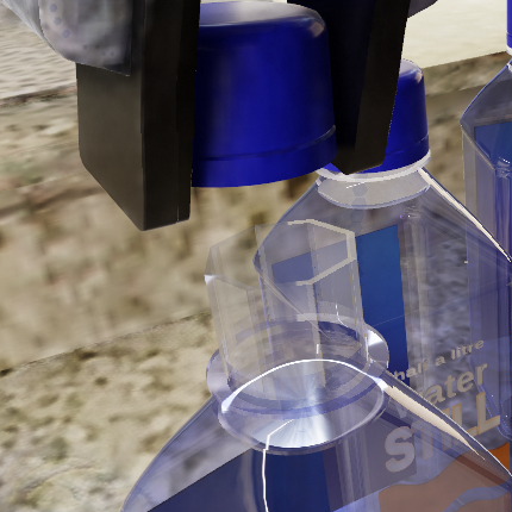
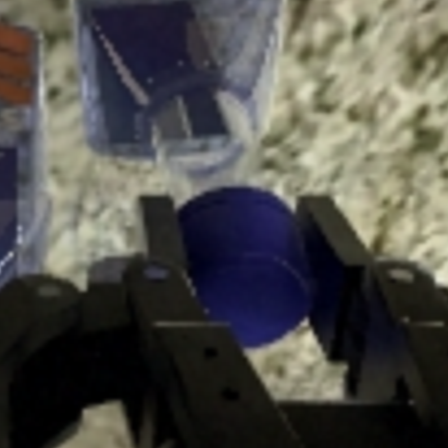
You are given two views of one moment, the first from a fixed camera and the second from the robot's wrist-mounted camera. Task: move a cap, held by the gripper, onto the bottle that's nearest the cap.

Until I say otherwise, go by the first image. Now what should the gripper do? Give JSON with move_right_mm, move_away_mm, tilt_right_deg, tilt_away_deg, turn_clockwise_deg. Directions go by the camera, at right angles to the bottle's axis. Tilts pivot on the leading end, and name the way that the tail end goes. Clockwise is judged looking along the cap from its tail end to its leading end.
{"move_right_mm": 4.5, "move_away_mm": -5.0, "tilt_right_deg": -3, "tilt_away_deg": -4, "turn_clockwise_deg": 0}
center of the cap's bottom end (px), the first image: [238, 156]
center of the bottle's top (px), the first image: [281, 252]
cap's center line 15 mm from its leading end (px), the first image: [228, 62]
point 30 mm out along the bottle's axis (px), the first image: [255, 72]
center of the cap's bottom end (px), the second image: [229, 238]
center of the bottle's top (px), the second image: [214, 176]
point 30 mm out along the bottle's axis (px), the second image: [241, 260]
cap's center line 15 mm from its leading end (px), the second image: [238, 285]
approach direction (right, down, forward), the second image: [-0.08, -0.67, 0.74]
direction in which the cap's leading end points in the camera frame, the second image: [0.00, -0.69, 0.72]
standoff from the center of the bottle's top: 16 mm
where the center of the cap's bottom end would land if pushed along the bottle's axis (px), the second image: [216, 197]
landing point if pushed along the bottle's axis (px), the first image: [252, 243]
